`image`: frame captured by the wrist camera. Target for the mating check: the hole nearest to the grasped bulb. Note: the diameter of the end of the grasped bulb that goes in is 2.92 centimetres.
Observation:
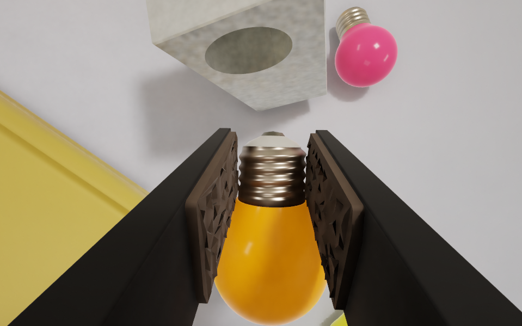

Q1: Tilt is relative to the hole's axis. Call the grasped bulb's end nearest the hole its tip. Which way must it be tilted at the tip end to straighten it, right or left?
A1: left
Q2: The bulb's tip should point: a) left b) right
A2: a
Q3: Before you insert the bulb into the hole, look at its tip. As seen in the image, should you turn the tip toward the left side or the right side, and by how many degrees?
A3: The left side, 12 degrees
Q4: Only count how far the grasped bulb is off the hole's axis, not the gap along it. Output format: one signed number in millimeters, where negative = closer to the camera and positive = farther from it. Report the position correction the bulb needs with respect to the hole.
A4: 1.6
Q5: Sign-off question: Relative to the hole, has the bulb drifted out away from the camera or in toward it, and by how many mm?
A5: In toward the camera, 1.6 mm
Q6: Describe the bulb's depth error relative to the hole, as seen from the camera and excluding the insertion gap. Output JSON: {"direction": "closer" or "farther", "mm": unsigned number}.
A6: {"direction": "closer", "mm": 1.6}
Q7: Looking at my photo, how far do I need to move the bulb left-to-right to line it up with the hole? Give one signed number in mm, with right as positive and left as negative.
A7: -3.8 mm
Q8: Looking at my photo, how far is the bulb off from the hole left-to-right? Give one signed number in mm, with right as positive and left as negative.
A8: +3.8 mm
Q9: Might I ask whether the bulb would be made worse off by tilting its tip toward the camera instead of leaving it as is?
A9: Yes
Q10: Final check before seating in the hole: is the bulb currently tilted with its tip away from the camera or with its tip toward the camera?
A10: It is tilted with its tip 5° toward the camera.
